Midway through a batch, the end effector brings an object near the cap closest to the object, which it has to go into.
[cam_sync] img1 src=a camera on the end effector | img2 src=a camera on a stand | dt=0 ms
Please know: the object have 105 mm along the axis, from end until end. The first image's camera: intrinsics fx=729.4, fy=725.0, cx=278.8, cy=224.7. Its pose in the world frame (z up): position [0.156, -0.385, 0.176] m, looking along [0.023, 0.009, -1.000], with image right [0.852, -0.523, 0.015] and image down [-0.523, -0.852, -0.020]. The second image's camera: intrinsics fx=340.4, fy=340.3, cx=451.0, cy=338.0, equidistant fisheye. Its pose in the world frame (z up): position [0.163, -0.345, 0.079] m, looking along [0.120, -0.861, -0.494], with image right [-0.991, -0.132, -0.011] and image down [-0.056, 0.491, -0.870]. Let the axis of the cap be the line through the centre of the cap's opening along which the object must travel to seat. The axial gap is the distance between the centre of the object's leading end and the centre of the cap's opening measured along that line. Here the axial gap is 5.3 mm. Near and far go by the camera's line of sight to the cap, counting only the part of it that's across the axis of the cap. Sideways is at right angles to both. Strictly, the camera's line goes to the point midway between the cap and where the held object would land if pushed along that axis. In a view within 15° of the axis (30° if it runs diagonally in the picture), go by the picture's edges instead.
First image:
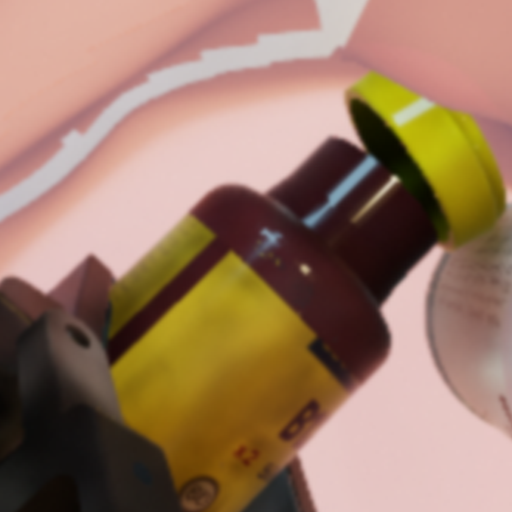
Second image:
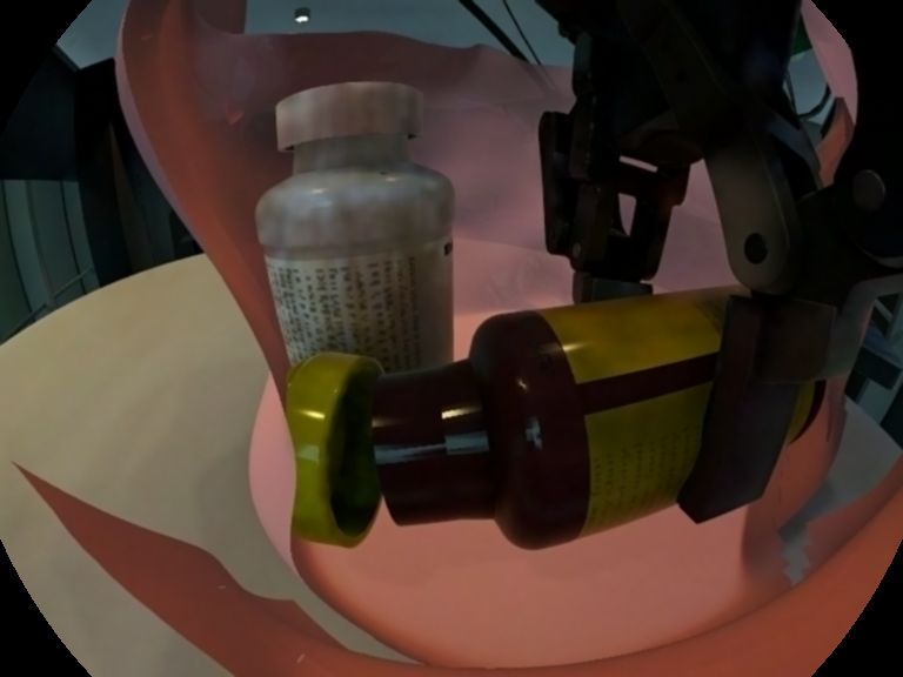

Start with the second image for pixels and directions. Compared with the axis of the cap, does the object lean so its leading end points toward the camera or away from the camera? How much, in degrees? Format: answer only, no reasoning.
3° toward

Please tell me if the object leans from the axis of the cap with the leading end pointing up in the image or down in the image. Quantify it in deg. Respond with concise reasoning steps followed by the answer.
Leading end at [392, 450]
50 mm back along its center line: [621, 409]
If it were straight, that would be at [632, 458]
The difference has a component of 50.5 px up in the image
At about 4.59 px/mm, that's 50.5 / 4.59 = 11.0 mm
Its rear end leans asin(11.0 / 50) = 13° that way, so its leading end points down in the image
=> 13° down

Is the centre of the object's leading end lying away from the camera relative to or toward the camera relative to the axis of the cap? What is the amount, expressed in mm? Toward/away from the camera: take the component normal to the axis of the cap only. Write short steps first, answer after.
The second image: leading end at [392, 450], cap at [365, 453]
The first image: leading end at [380, 192], cap at [397, 171]
Let g be the gap along the axis, d the offset away from the second image's camera, and s the offset downward in the second image
s ≈ -1.2 mm
In the second image it looks 5.4 mm out along the axis: 0.95 g + 0.32 d = 5.4
In the first image it looks 1.7 mm across the axis (down is positive): 0.63 d - 0.78 s = 1.7
Solving: g = 5.3 mm, d = 1.2 mm
=> 1.2 mm away

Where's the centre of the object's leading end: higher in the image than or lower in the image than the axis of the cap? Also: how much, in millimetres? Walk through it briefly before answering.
Leading end at [392, 450], cap at [365, 453]
Gap along the axis ≈ 5.3 mm
Pushed straight in, it lands at [368, 447]
Its miss has a component of 5.9 px up in the image
Scale that way ≈ 4.77 px/mm
Offset = 5.9 / 4.77 = 1.2 mm
=> 1.2 mm higher

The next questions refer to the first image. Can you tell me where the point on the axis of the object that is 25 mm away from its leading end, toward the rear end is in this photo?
[294, 278]

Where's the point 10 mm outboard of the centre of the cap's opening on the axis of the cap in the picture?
[356, 197]

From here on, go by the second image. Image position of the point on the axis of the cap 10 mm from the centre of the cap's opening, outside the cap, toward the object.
[413, 459]

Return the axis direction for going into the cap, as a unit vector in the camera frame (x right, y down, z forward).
[-0.99, -0.04, 0.10]

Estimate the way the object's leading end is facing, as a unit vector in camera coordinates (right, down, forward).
[-0.99, 0.14, -0.03]

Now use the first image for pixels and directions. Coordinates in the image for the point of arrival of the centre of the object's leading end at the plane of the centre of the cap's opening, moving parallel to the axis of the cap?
[401, 178]
